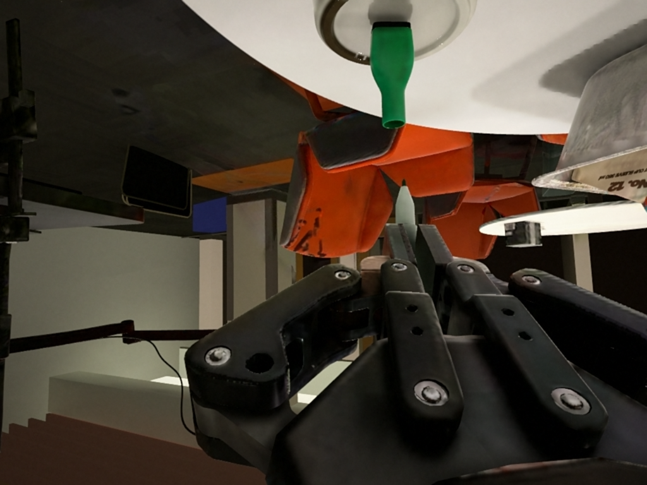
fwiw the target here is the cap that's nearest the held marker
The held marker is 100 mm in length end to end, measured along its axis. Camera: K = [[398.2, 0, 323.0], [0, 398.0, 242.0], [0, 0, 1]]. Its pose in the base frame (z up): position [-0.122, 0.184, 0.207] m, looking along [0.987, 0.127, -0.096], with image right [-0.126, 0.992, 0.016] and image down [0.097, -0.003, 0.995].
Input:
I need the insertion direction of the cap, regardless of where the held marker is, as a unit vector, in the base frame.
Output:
[0.00, 0.00, -1.00]
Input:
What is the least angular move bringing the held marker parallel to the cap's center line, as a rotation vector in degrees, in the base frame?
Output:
[-5, 13, 0]
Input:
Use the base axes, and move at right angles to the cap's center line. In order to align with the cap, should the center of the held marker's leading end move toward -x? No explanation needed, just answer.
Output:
yes
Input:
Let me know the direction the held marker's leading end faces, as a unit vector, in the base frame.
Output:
[0.22, 0.08, -0.97]
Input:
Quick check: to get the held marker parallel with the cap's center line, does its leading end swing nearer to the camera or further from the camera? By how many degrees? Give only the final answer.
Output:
nearer, 14 degrees
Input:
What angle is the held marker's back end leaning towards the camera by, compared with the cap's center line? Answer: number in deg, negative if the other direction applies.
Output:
14
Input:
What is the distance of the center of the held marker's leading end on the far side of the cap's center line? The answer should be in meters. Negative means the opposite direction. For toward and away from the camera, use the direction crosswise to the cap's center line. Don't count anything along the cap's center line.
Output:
0.005
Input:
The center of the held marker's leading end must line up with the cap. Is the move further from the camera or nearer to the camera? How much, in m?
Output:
nearer, 0.005 m
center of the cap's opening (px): (394, 124)
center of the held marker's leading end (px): (403, 177)
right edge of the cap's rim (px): (404, 123)
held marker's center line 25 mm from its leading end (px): (405, 227)
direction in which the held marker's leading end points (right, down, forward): [0.03, -0.95, 0.32]
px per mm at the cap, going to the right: 2.2
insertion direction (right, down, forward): [-0.02, -1.00, 0.10]
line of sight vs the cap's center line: 68 degrees
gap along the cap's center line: 0.024 m
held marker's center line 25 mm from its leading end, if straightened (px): (405, 230)
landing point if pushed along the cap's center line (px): (401, 127)
